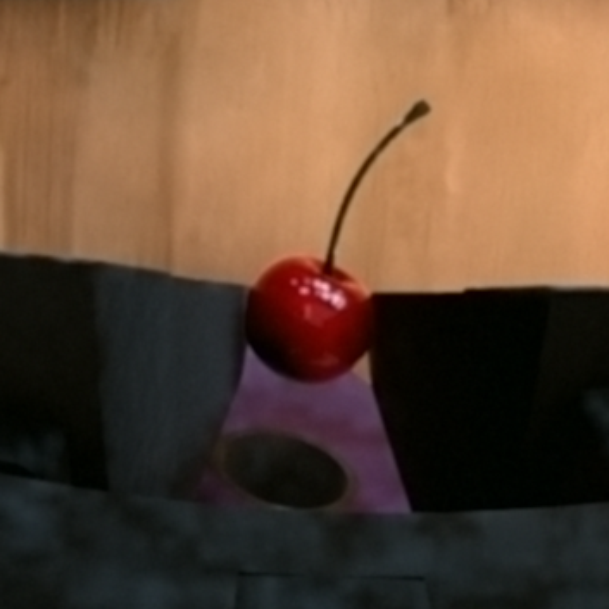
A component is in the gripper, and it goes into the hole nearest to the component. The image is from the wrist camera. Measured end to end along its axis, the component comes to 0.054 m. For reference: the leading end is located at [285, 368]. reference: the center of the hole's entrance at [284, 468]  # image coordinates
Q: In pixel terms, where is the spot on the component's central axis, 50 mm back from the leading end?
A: [402, 114]
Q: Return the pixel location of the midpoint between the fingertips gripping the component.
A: [309, 304]
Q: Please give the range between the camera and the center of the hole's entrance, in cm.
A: 12.7 cm
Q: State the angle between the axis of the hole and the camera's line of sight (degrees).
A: 60°
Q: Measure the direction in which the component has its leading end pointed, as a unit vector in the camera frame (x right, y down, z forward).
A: [-0.41, 0.91, 0.09]
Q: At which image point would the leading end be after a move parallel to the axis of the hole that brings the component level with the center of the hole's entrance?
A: [265, 454]
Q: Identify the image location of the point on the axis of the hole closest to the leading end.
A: [305, 381]
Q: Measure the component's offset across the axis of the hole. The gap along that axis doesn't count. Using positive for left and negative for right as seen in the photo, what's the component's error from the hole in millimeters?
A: +4.0 mm
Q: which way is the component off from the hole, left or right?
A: left
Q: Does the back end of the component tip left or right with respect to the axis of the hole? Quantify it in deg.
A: right, 11°
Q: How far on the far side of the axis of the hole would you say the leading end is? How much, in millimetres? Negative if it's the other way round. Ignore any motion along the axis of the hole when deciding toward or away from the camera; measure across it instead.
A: 3.6
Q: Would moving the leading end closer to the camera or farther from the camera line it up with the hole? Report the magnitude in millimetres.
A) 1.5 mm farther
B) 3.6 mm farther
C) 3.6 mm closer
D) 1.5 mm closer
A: C
